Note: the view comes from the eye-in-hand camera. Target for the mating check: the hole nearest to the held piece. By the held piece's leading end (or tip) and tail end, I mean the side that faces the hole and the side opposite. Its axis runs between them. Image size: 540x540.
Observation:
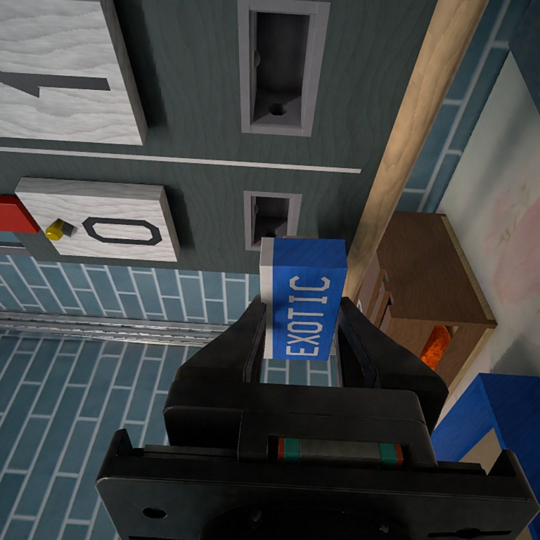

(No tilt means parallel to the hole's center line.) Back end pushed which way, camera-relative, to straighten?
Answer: Away from the camera.

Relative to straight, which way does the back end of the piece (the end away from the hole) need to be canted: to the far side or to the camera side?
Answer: Far side

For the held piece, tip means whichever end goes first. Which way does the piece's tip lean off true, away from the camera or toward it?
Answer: Away

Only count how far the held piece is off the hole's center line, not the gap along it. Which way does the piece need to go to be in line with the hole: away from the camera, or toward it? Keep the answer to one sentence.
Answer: It needs to go toward the camera.

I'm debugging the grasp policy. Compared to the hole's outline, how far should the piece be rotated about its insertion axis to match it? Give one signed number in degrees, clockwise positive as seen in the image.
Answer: 3°

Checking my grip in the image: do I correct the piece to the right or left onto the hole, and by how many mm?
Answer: Left, 15.0 mm
